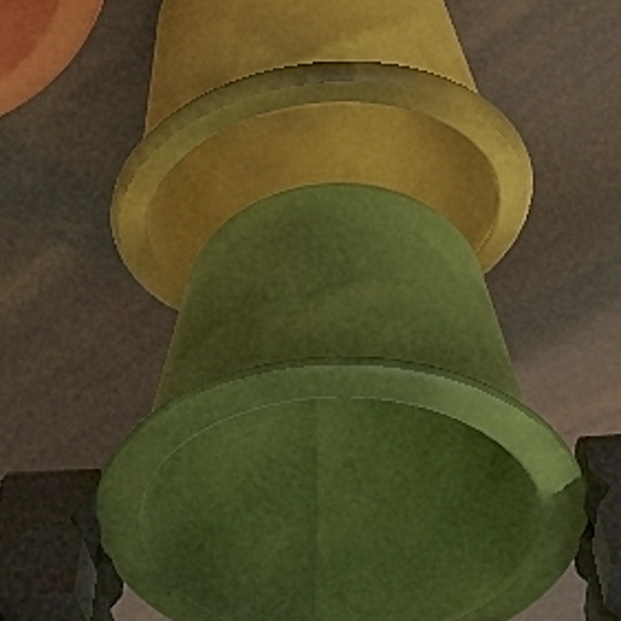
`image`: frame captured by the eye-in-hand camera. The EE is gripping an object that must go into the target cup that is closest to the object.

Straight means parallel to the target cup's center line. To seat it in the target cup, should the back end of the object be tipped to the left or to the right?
right

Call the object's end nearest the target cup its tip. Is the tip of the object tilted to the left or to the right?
The tip is tilted to the right.

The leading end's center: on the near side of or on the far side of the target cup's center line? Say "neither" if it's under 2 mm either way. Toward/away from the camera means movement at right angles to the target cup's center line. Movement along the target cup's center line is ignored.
Near side

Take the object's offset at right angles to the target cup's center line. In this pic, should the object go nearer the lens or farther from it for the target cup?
Farther

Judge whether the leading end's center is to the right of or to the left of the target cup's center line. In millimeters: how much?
Right, 0.6 mm

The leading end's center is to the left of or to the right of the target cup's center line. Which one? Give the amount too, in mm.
Right, 0.6 mm

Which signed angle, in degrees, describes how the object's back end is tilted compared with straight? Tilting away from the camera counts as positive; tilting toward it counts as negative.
-14°

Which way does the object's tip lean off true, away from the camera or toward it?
Away
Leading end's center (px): (333, 296)
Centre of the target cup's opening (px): (321, 229)
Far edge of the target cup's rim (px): (332, 324)
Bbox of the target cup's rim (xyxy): [146, 105, 499, 324]
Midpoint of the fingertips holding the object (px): (336, 478)
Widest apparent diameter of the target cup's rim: 354 px
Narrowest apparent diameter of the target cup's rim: 217 px
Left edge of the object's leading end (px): (189, 307)
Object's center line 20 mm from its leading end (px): (336, 414)
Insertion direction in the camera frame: [-0.05, -0.86, 0.51]
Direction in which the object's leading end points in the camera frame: [0.04, -0.71, 0.70]
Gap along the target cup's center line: 13.3 mm
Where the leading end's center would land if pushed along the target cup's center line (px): (324, 212)
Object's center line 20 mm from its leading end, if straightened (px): (350, 437)
